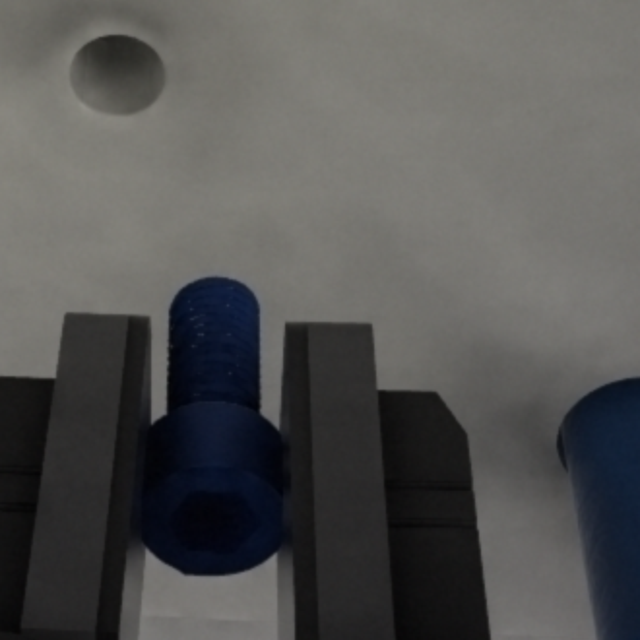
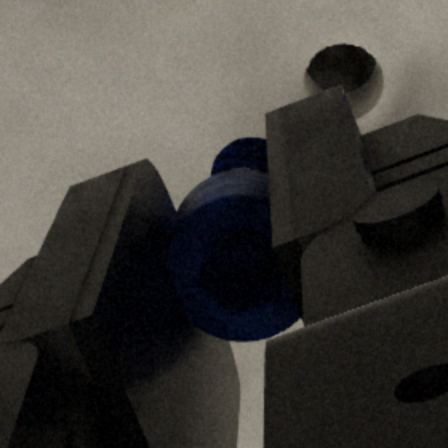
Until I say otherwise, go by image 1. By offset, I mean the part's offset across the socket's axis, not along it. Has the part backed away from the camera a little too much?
Yes
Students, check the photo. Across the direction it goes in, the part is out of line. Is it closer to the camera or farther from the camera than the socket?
Farther
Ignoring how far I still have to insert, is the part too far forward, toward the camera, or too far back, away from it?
It's too far back.
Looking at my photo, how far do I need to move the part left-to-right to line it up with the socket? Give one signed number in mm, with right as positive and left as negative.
-9.6 mm
